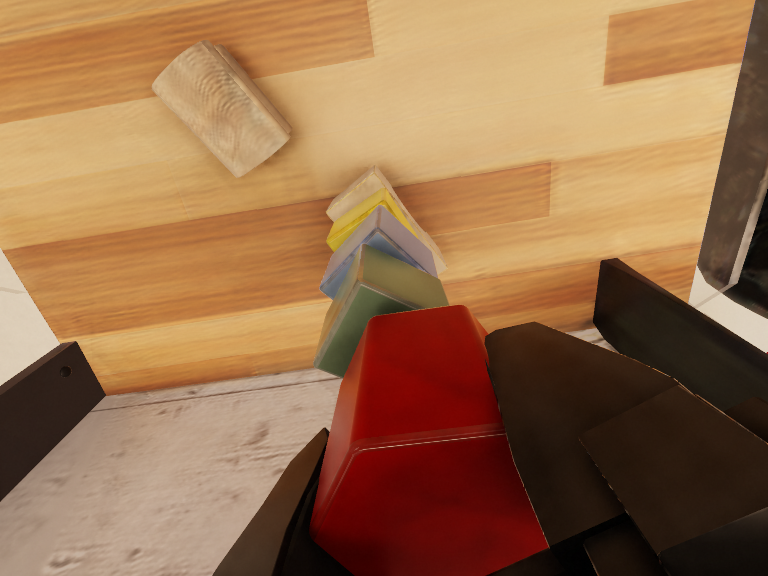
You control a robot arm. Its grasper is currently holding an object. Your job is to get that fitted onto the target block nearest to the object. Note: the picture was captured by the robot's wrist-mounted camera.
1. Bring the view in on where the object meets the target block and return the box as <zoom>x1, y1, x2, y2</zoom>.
<zoom>230, 116, 690, 576</zoom>
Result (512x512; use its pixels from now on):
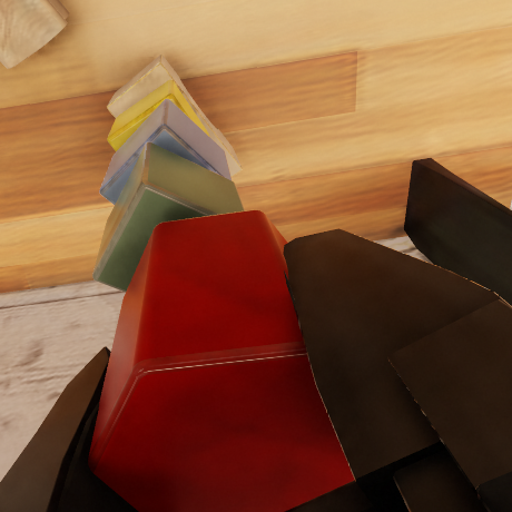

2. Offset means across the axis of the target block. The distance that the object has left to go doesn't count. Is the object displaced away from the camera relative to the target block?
Yes

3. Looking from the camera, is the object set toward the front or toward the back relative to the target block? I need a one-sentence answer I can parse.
It is set toward the back.

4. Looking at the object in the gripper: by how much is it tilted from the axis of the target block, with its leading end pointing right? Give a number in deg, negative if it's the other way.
1

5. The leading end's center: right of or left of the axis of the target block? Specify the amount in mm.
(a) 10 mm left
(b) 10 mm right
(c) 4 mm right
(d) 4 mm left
b

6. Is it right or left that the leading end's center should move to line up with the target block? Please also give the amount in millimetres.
10 mm left

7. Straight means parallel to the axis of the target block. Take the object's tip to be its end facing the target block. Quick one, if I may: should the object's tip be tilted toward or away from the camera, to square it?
Toward

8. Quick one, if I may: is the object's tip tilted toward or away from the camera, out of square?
Away
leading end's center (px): [217, 288]
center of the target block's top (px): [170, 257]
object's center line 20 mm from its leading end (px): [228, 354]
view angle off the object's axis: 35°
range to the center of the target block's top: 9.6 cm
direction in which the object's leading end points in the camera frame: [0.01, -0.36, 0.93]
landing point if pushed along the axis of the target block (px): [213, 271]
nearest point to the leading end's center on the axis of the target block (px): [171, 274]
